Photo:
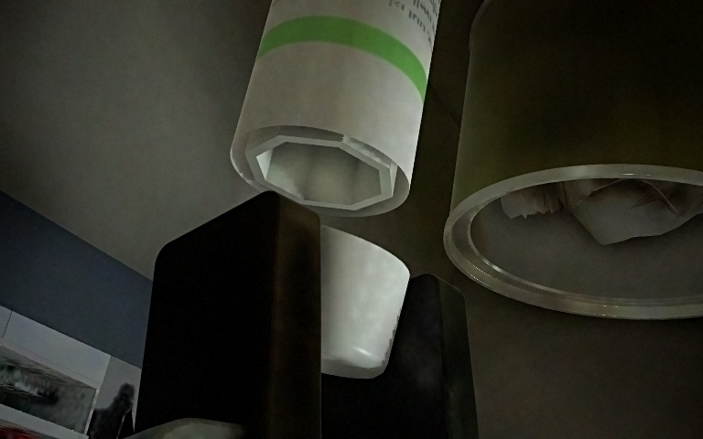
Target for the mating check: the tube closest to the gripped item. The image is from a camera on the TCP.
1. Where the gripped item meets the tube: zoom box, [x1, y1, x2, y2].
[200, 100, 500, 400]
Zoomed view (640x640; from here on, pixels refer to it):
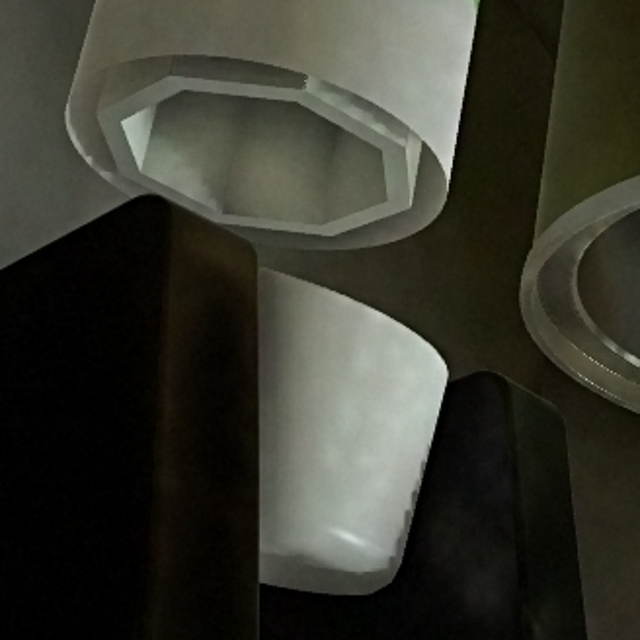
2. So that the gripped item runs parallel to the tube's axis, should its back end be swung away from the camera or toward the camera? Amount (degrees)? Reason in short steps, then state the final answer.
If it were straight, the gripped item would be seen about 69° from end-on
It's seen about 75° from end-on
Its back end leans 75 - 69 = 6° away from the camera, so its leading end points toward the camera
Final answer: toward, 6 degrees
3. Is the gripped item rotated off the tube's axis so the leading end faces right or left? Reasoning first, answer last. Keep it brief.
Leading end at [257, 323]
10 mm back along its center line: [213, 480]
If it were straight, that would be at [227, 479]
The difference has a component of 12.8 px left
At about 16.97 px/mm, that's 12.8 / 16.97 = 0.8 mm
Its back end leans asin(0.8 / 10) = 5° that way, so its leading end points right
Final answer: right
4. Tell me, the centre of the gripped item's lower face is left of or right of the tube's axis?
right
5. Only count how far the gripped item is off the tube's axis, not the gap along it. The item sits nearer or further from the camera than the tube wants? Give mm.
Further, 6.2 mm.
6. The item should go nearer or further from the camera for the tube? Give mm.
Nearer, 6.2 mm.
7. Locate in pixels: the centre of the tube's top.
[256, 162]
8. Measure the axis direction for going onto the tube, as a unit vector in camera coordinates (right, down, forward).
[0.17, -0.90, 0.41]
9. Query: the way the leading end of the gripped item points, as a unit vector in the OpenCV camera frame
[0.25, -0.92, 0.30]
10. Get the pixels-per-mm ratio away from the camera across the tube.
7.5
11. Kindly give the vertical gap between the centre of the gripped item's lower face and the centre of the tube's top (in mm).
7.6 mm
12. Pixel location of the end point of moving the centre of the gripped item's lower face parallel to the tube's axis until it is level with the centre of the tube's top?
[279, 212]
